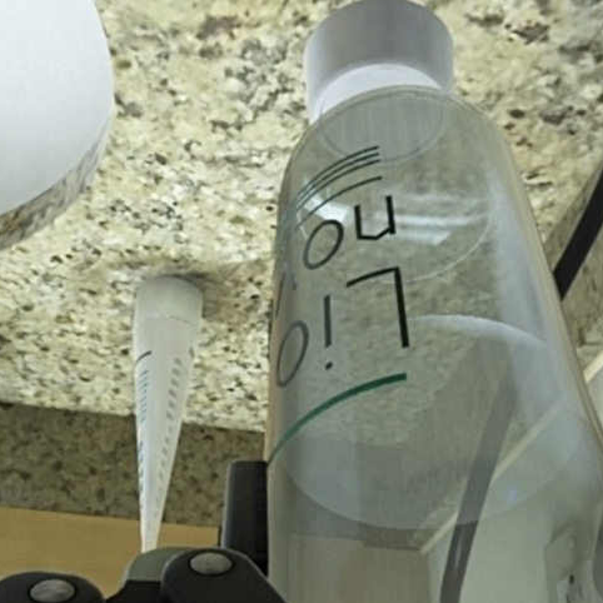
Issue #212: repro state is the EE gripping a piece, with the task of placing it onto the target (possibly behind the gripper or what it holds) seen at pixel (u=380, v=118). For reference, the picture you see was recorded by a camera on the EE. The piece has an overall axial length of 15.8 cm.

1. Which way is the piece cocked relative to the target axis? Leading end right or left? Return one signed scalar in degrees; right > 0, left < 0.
-2

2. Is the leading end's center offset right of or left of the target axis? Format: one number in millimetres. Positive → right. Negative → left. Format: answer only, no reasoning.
+3.1

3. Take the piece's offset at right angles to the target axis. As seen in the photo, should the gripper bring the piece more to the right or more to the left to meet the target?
It should bring it more to the left.
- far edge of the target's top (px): (383, 168)

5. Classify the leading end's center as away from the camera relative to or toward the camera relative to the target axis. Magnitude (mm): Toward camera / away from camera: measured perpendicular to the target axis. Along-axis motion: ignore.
away, 9.1 mm

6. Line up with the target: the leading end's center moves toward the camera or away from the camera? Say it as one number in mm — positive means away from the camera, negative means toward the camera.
-9.1
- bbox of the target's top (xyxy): [312, 63, 451, 167]

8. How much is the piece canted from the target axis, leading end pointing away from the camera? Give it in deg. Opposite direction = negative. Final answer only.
+16

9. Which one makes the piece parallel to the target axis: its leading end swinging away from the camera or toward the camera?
toward
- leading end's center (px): (397, 191)
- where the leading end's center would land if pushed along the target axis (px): (395, 145)
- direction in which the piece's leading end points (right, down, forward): [0.01, -0.72, 0.69]
